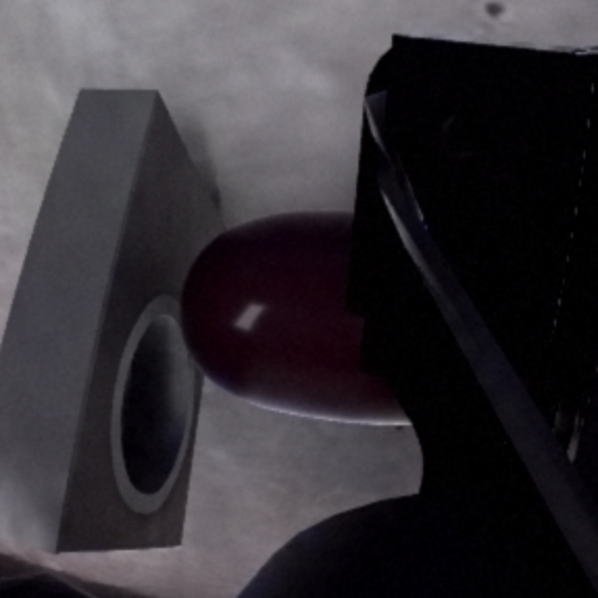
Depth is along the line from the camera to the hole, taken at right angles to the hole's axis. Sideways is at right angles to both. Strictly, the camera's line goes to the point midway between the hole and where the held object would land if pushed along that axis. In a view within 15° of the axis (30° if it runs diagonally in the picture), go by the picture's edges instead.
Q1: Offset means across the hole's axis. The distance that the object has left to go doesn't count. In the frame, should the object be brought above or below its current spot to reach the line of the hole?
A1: Below
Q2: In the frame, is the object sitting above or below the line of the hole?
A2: Above
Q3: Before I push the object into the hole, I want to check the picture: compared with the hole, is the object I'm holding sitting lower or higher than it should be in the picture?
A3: higher
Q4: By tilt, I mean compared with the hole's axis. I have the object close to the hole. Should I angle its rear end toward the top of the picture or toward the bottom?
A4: Top
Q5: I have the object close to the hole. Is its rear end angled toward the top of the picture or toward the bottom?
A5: Bottom
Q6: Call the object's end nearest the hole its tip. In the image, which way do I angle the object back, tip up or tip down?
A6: Tip down
